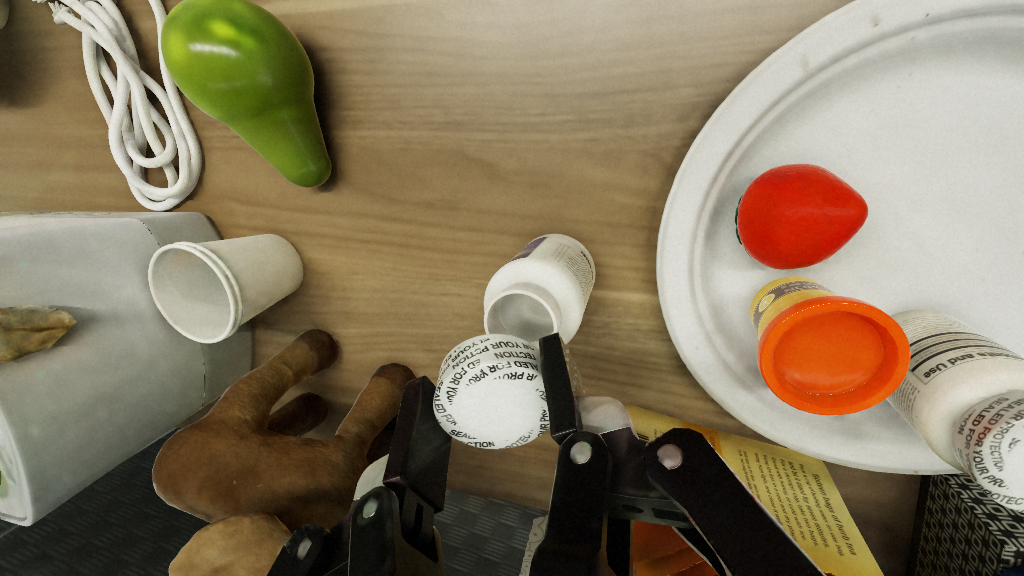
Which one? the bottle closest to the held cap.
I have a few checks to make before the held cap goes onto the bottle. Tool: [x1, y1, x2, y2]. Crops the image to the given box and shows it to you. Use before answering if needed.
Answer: [390, 230, 600, 440]
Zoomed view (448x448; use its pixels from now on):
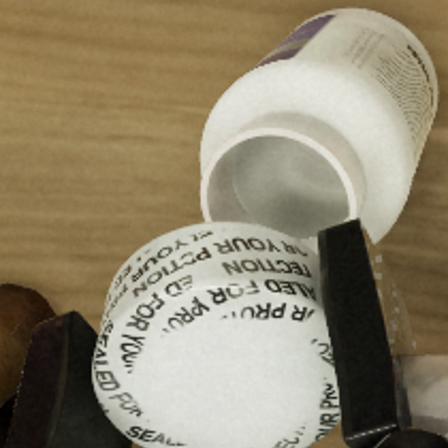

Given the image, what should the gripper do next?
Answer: Tilt the held cap's rear end 17 deg left and 14 deg up in the image, pivoting on its leading end. Shift the held cap 4.4 mm up in the image. Then push it straight on.

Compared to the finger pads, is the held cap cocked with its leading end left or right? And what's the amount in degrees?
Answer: left, 2 deg
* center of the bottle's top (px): x=276, y=205
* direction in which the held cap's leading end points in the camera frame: [-0.02, -0.54, 0.84]
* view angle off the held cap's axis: 44 deg
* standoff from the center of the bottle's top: 32.6 mm
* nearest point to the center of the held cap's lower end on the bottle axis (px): x=223, y=284
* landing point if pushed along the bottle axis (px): x=276, y=225
